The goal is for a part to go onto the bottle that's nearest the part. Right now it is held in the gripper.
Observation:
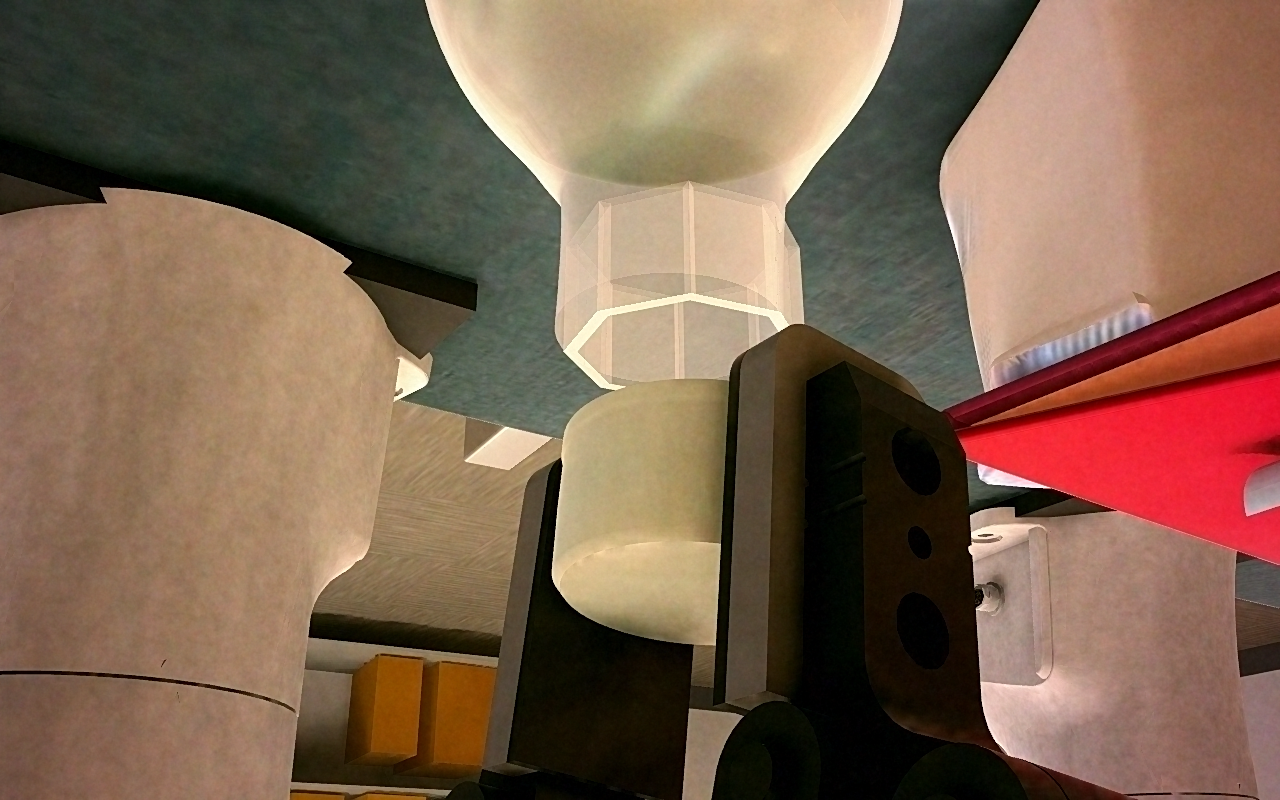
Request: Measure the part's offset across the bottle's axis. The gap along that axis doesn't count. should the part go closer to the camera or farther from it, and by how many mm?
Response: closer to the camera, 6.8 mm
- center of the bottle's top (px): [684, 352]
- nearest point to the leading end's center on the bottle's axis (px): [686, 430]

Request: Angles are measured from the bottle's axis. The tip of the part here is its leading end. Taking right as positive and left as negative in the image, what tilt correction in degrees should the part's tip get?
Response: -4.2°

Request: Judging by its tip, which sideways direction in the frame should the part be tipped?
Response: Left
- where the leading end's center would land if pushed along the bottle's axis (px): [703, 378]
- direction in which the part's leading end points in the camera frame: [0.08, -0.86, 0.50]
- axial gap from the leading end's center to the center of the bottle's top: 9.2 mm

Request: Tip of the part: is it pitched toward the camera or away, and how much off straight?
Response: Away, 6.6°

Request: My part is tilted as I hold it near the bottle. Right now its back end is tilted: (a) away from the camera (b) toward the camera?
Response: b
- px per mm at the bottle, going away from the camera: 4.1
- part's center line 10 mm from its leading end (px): [700, 536]

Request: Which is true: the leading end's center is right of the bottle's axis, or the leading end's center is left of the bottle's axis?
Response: right

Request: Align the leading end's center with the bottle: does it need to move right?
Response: no
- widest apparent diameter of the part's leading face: 287 px
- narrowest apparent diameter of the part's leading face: 135 px
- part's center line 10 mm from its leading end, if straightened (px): [707, 540]
